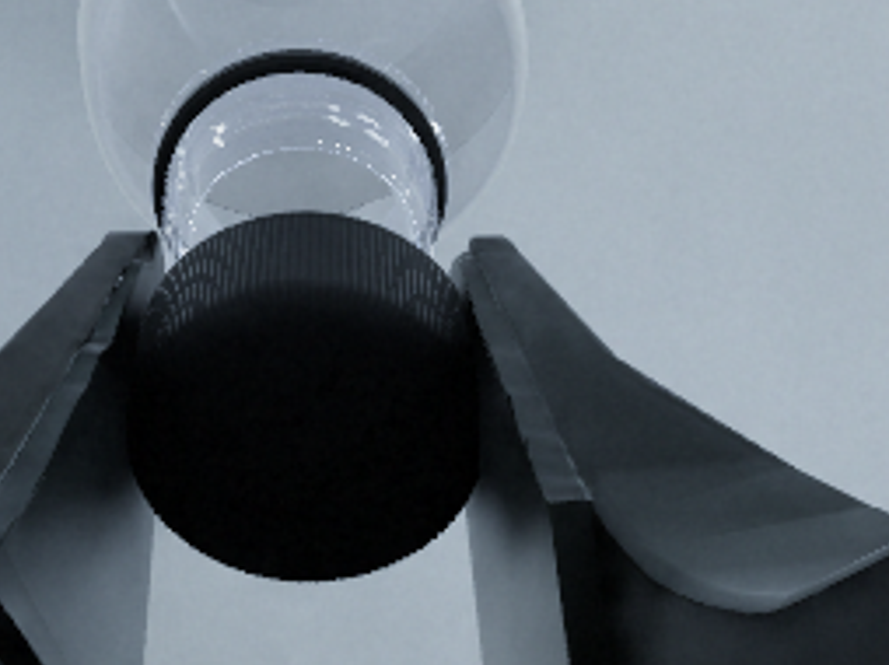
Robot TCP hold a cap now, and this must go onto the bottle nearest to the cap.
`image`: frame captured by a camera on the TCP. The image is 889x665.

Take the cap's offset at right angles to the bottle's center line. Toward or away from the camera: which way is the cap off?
Away from the camera
